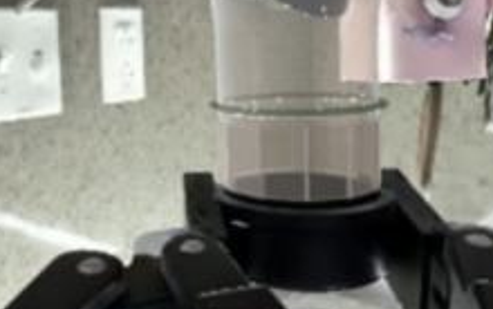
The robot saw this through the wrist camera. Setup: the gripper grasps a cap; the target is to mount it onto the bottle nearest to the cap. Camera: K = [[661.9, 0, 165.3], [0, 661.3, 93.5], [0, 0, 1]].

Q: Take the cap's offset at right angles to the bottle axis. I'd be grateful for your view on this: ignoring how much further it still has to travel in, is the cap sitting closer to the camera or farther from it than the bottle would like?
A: farther

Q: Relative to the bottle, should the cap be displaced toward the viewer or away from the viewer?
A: Toward the viewer

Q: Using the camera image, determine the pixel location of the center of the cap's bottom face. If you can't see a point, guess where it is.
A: (300, 189)

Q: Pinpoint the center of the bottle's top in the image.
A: (298, 180)

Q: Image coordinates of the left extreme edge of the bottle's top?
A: (220, 179)

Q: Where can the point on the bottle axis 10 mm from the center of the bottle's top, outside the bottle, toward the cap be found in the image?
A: (299, 224)

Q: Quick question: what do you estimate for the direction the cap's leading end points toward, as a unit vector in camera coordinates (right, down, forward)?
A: [-0.02, -1.00, -0.09]

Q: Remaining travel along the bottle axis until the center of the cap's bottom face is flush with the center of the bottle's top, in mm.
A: 3.1 mm

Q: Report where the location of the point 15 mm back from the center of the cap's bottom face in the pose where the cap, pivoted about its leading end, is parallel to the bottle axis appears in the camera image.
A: (301, 252)

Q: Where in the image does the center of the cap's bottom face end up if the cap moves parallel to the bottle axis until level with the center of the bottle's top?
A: (300, 176)
